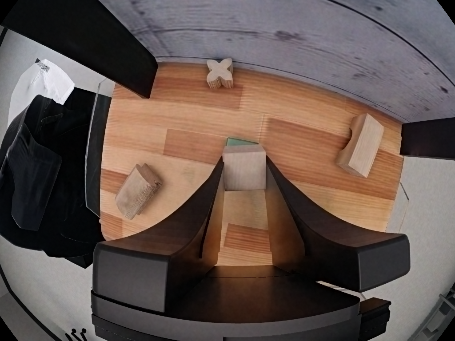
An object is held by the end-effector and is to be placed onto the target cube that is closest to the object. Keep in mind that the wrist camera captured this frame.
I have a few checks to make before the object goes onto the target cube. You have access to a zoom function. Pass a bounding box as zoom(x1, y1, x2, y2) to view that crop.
zoom(190, 110, 290, 210)
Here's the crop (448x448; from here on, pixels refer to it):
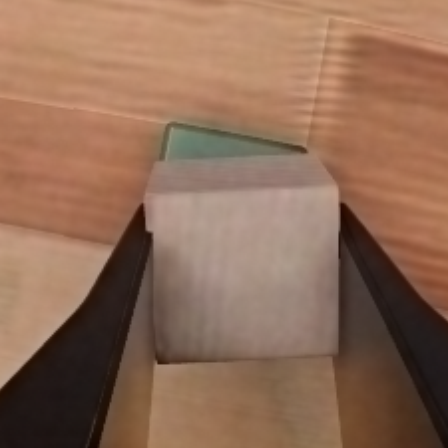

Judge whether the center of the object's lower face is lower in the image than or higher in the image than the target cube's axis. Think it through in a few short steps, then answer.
Leading end at [238, 232], target cube at [224, 208]
Gap along the axis ≈ 3.9 mm
Pushed straight on, it lands at [237, 230]
Its miss has a component of 22.6 px toward the bottom of the picture
Scale that way ≈ 5.17 px/mm
Offset = 22.6 / 5.17 = 4.4 mm
So: Lower

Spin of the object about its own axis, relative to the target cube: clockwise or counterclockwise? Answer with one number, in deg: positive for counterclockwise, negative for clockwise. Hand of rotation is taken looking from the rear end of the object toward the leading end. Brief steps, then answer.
Across its leading end, its midline runs from [159, 235] to [316, 228]
Matched to the target cube, that would run from [160, 218] to [314, 246]
So it's rolled about 13° counterclockwise
So: 13

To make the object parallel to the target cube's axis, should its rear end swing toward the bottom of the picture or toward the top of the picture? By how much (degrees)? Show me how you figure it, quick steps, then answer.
Leading end at [238, 232]
20 mm back along its center line: [242, 264]
If it were straight, that would be at [239, 239]
The difference has a component of 25.4 px toward the bottom of the picture
At about 6.03 px/mm, that's 25.4 / 6.03 = 4.2 mm
Its rear end leans asin(4.2 / 20) = 12° that way, so its leading end points toward the top of the picture
So: Up, 12°

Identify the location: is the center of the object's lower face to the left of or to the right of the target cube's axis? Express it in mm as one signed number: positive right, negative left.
2.7

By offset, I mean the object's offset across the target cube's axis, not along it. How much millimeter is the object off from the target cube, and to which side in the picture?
2.7 mm to the right

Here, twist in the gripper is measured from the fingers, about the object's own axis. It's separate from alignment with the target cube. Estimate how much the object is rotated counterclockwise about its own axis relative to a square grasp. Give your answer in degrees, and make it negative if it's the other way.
2
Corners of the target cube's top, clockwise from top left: [165, 119], [310, 146], [281, 297], [138, 269]
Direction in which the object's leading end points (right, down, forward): [0.04, -0.31, 0.95]
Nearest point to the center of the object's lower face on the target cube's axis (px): [224, 208]
